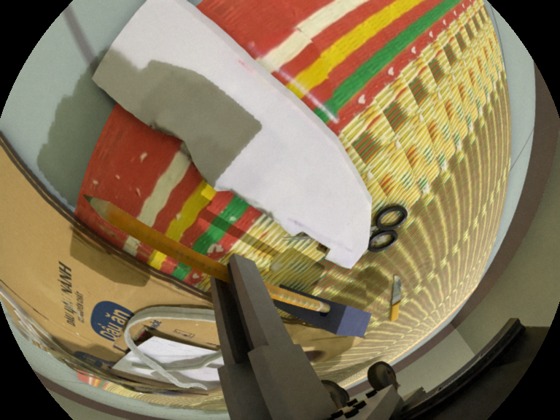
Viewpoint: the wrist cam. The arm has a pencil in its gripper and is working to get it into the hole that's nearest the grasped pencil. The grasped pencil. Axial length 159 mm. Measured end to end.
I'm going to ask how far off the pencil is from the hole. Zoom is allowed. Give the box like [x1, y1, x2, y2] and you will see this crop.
[270, 280, 370, 380]
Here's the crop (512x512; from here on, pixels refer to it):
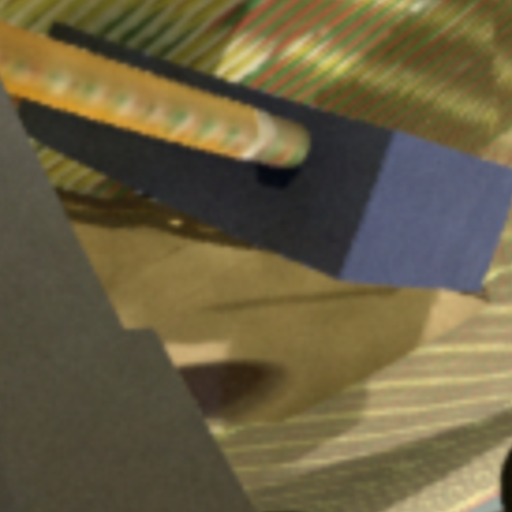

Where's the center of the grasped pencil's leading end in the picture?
(293, 146)

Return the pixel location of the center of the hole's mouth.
(278, 161)

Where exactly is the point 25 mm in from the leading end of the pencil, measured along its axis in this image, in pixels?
(186, 115)

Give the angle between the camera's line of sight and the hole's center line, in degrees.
35

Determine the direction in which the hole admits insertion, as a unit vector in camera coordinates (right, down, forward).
[0.70, 0.50, 0.50]

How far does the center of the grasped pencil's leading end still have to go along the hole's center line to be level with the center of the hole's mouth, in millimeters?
2.7 mm

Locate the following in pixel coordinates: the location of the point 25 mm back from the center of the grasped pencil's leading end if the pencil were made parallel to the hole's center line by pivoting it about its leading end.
(186, 113)

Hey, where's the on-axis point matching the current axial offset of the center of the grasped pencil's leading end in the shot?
(268, 159)

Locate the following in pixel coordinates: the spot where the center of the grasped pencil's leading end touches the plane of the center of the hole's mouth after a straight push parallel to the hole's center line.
(302, 149)

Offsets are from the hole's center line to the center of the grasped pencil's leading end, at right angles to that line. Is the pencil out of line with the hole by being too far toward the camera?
Yes

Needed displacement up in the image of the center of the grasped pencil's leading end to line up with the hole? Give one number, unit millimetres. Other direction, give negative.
-2.9
